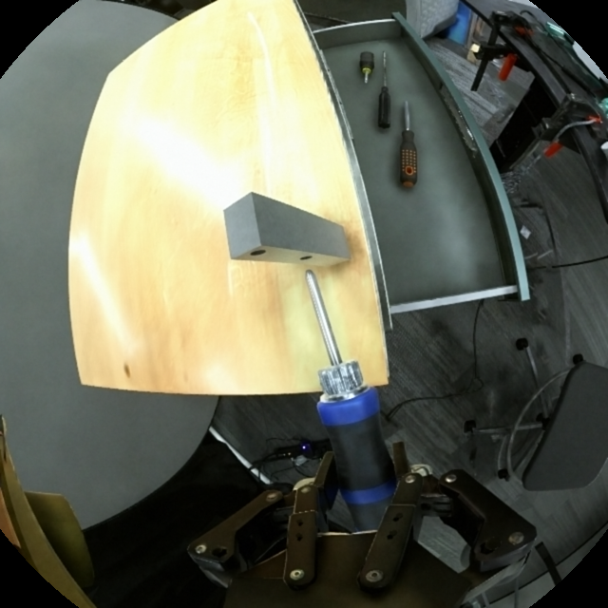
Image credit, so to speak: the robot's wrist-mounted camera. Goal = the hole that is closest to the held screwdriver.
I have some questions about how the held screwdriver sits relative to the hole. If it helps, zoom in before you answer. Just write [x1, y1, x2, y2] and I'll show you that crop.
[250, 220, 350, 320]
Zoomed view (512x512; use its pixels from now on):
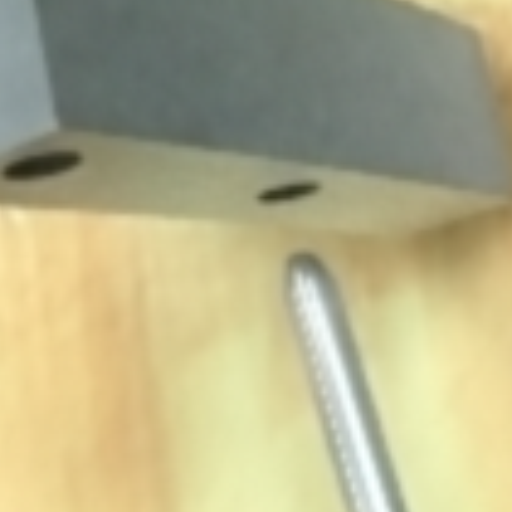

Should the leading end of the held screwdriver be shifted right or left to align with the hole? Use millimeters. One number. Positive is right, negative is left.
0.3

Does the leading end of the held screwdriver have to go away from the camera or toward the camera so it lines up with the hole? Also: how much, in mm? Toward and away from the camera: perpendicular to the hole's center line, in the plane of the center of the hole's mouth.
Can't tell exactly from this view: somewhere between 10.0 mm toward and 2.0 mm away. A closer look or another angle would help.

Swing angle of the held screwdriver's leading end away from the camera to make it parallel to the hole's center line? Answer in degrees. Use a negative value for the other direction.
-7

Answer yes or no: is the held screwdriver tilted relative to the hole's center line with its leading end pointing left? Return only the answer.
yes
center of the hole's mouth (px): (288, 192)
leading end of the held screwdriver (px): (299, 256)
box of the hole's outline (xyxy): [256, 183, 320, 202]
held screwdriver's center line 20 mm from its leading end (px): (349, 420)
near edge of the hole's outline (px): (287, 185)
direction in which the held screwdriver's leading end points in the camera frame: [-0.27, -0.95, 0.16]
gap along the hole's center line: 7.1 mm
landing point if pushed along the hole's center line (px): (286, 197)
